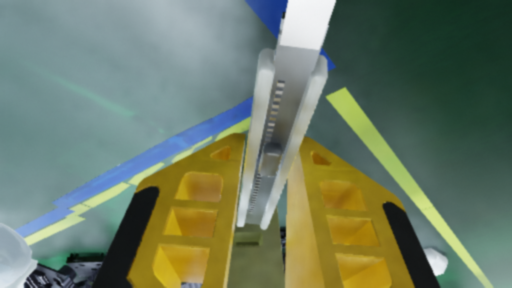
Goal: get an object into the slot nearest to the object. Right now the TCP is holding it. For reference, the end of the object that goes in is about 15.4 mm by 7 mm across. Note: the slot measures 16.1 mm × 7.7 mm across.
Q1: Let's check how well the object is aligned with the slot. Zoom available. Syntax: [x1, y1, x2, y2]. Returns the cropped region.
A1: [190, 150, 300, 260]
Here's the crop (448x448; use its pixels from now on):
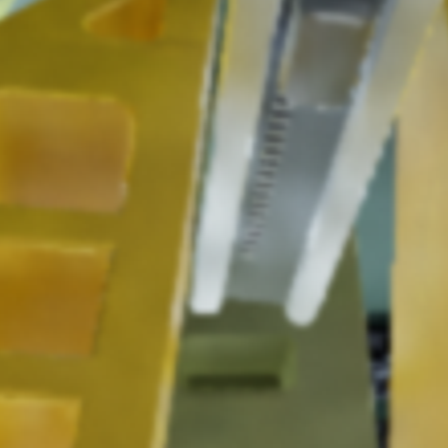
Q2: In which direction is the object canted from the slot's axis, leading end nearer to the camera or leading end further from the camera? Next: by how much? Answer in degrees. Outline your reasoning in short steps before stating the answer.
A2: Leading end at [253, 293]
50 mm back along its center line: [296, 130]
If it were straight, that would be at [308, 82]
The difference has a component of 48.3 px nearer to the camera
At about 9.17 px/mm, that's 48.3 / 9.17 = 5.3 mm
Its rear end leans asin(5.3 / 50) = 6° that way, so its leading end points further from the camera
Answer: 6° further
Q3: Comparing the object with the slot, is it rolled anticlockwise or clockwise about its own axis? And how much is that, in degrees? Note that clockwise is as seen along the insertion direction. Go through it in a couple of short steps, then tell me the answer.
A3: Across its leading end, its midline runs from [191, 287] to [315, 300]
Matched to the slot, that would run from [191, 295] to [315, 292]
So it's rolled about 8° clockwise
Answer: 8° clockwise
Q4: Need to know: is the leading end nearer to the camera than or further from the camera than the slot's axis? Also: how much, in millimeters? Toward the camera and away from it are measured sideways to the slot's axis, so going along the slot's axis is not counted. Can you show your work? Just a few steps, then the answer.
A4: Leading end at [253, 293], slot at [237, 362]
Gap along the axis ≈ 23.2 mm
Pushed straight in, it lands at [235, 362]
Its miss has a component of 0.6 px nearer to the camera
Scale that way ≈ 7.13 px/mm
Offset = 0.6 / 7.13 = 0.1 mm
Answer: 0.1 mm nearer
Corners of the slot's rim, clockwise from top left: [177, 336], [294, 333], [298, 388], [179, 391]
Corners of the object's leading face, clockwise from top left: [194, 259], [317, 272], [313, 328], [188, 315]
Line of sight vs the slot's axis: 21°
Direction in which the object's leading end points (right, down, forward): [-0.09, 0.49, 0.87]
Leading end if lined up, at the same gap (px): [255, 293]
